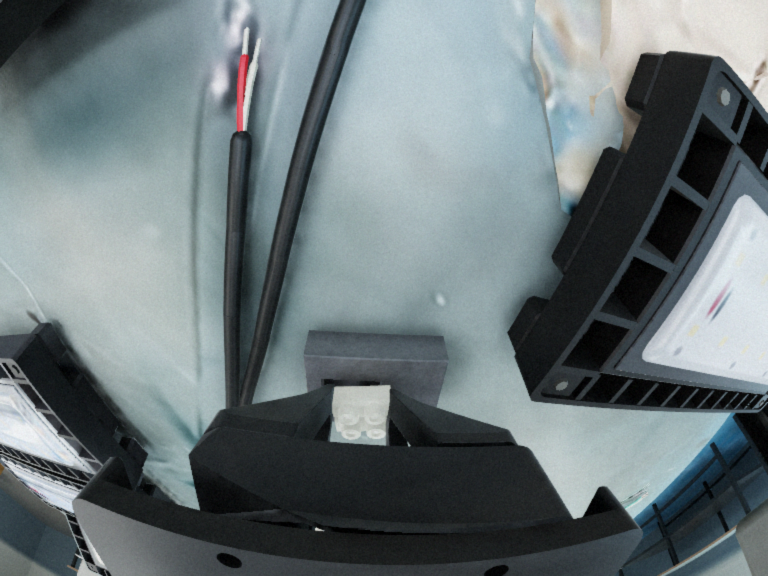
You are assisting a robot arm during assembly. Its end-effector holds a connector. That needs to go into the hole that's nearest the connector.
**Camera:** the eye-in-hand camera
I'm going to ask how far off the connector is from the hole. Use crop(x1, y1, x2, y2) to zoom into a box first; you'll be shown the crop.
crop(280, 350, 420, 490)
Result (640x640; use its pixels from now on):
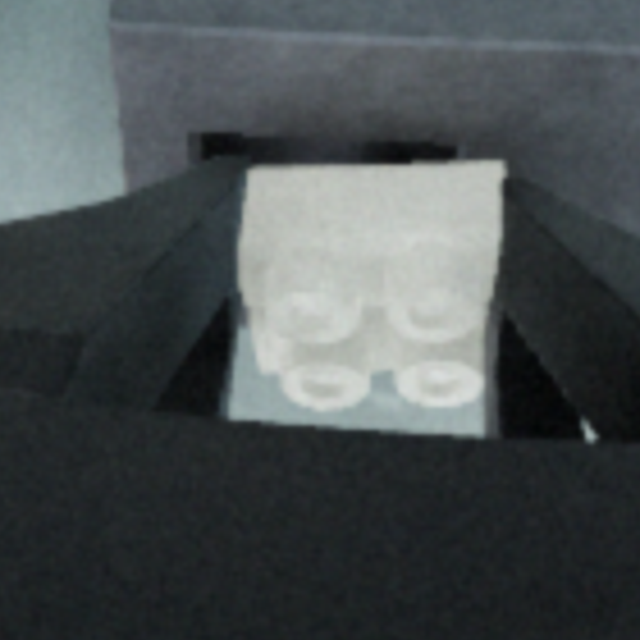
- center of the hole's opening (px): [324, 218]
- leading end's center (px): [380, 226]
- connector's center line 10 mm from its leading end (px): [378, 312]
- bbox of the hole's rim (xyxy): [187, 131, 465, 294]
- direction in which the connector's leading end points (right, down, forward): [-0.02, -0.55, 0.83]
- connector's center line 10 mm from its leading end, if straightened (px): [378, 311]
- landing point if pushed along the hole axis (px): [380, 218]

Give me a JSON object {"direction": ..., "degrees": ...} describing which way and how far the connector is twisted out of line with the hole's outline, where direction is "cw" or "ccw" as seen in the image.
{"direction": "ccw", "degrees": 6}

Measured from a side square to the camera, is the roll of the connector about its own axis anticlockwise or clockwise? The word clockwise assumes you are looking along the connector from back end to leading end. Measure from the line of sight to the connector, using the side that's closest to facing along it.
anticlockwise
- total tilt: 1°
